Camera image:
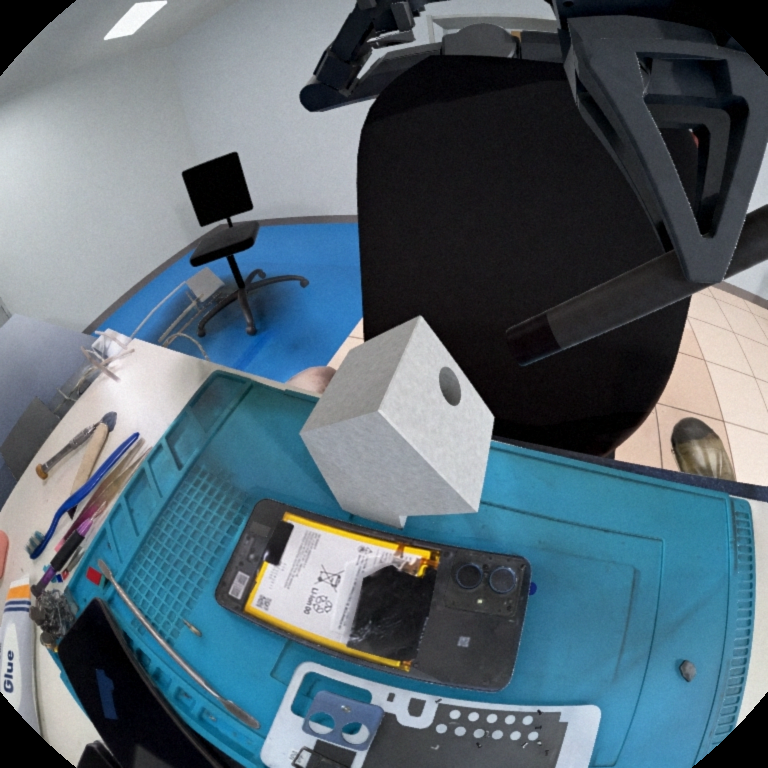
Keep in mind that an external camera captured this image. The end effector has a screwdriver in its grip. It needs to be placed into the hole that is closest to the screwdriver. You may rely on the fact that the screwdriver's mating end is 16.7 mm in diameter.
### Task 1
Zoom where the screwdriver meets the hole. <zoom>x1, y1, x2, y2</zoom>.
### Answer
<zoom>400, 240, 680, 520</zoom>
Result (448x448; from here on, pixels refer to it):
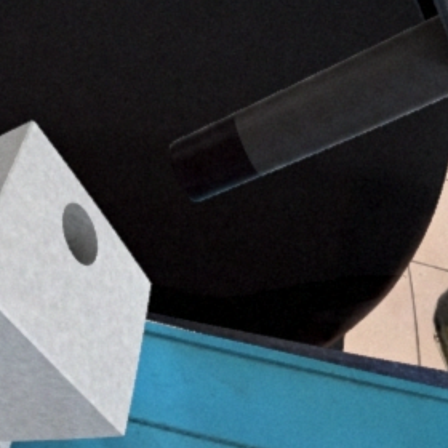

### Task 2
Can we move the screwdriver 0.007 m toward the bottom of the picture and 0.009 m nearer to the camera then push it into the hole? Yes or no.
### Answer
No. Swing the screwdriver's rear end 4° toward the bottom of the picture and 2° further from the camera, pivoting on its leading end. Then make that move, and guide it straight in.
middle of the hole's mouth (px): (80, 233)
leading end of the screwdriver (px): (183, 172)
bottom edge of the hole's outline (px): (90, 265)
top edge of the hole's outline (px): (70, 202)
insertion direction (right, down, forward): [-0.73, 0.26, 0.63]
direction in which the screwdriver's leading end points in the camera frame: [-0.68, 0.32, 0.66]

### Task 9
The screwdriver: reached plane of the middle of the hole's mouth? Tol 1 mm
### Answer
no
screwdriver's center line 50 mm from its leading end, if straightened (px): (366, 108)
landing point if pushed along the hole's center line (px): (87, 205)
